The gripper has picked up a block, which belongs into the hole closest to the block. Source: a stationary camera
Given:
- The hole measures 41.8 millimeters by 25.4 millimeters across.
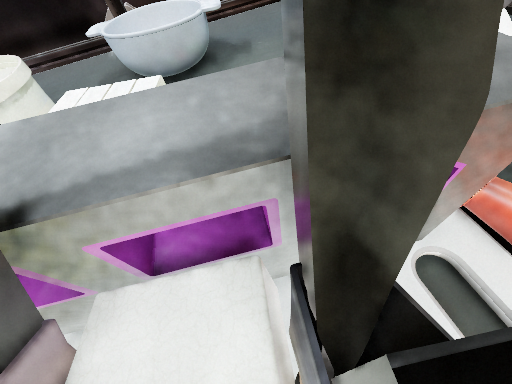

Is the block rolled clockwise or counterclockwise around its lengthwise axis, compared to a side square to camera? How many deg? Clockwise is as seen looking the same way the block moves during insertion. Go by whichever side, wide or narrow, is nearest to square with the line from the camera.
27 degrees counterclockwise
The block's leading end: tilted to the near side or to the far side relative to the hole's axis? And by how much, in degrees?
4 degrees to the far side
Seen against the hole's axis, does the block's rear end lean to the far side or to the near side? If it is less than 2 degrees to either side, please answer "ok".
Near side
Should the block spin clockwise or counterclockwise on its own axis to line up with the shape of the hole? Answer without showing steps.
Clockwise
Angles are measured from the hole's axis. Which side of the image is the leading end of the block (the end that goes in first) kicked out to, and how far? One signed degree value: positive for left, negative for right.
-6°
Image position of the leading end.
(196, 288)
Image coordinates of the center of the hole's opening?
(200, 246)
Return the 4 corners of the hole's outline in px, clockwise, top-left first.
(97, 247), (265, 204), (273, 245), (151, 276)
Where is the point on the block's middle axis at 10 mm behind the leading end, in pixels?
(193, 334)
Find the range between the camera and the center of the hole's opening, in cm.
6.7 cm
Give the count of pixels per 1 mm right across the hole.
3.6
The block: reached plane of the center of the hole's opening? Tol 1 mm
No
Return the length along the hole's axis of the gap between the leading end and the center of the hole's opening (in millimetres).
12
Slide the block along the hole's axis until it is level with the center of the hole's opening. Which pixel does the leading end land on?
(194, 246)
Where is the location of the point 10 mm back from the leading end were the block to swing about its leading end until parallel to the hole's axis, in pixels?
(198, 334)
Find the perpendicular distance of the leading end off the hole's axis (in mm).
2
